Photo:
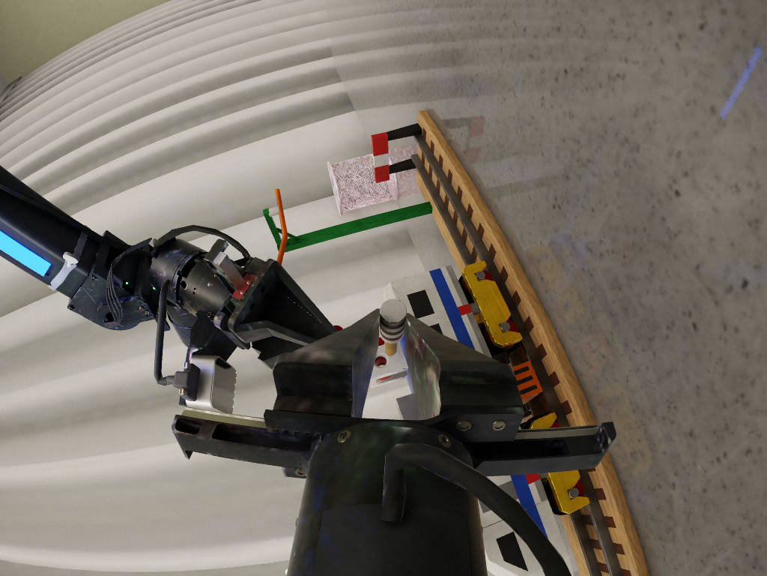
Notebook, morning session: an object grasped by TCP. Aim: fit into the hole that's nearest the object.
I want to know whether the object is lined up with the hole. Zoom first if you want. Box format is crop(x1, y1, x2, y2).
crop(330, 300, 430, 400)
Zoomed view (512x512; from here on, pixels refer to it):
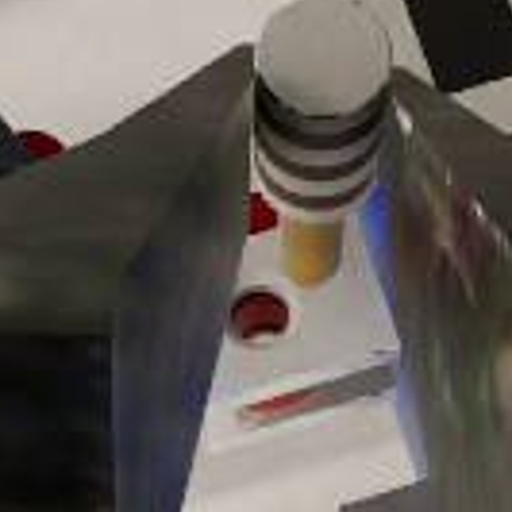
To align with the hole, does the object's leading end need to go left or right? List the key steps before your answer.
Leading end at (308, 278), hole at (258, 310)
Gap along the axis ≈ 18.9 mm
Pushed straight in, it lands at (308, 324)
Its miss has a component of 49.1 px right
Scale that way ≈ 7.25 px/mm
Offset = 49.1 / 7.25 = 6.8 mm
Answer: Left
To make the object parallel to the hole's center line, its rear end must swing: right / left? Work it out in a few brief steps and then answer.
Leading end at (308, 278)
50 mm back along its center line: (319, 112)
If it were straight, that would be at (307, 118)
The difference has a component of 12.7 px right
At about 9.42 px/mm, that's 12.7 / 9.42 = 1.3 mm
Its rear end leans asin(1.3 / 50) = 1° that way, so its leading end points left
Answer: Left
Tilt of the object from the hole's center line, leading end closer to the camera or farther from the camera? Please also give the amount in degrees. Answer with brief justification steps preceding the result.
If it were straight, the object would be seen about 20° from end-on
It's seen about 21° from end-on
Its rear end leans 21 - 20 = 1° farther from the camera, so its leading end points closer to the camera
Answer: 1° closer
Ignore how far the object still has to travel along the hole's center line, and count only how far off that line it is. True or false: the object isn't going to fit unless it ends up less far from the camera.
False
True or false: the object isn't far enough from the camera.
True
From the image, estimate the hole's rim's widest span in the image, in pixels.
74
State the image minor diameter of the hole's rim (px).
68
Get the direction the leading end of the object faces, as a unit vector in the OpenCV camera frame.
[-0.01, 0.51, 0.86]
